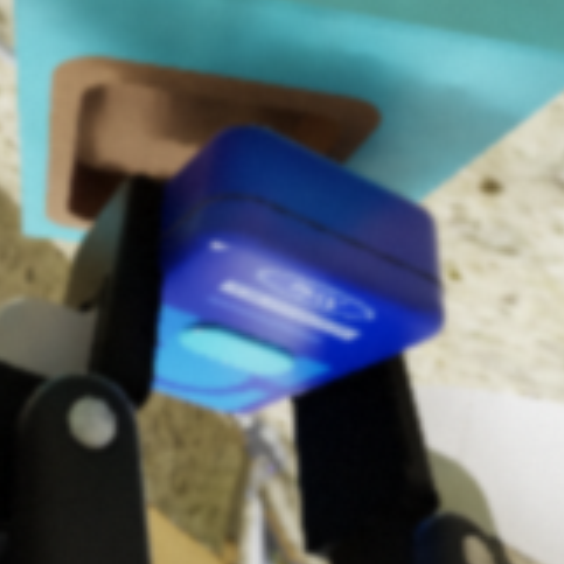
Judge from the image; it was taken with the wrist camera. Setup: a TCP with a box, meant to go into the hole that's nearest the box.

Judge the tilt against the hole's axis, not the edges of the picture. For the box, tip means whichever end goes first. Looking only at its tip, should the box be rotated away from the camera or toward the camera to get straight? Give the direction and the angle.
Toward the camera, 12°
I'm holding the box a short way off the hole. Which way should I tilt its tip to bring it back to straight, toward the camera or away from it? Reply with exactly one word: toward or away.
toward
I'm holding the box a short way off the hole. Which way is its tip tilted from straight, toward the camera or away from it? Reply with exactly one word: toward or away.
away
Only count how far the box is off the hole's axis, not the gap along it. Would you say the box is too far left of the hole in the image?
No
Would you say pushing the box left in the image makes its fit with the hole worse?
No
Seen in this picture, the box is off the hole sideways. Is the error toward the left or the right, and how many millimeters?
Toward the right, 11 mm
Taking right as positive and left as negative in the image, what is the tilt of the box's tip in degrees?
5°
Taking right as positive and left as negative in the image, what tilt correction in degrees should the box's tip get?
-5°
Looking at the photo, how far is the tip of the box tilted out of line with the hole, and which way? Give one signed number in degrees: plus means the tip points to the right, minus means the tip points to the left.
5°
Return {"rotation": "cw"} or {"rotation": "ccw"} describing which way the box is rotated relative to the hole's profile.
{"rotation": "cw"}
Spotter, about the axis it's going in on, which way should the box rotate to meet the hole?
Counterclockwise
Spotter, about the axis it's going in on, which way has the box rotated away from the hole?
Clockwise
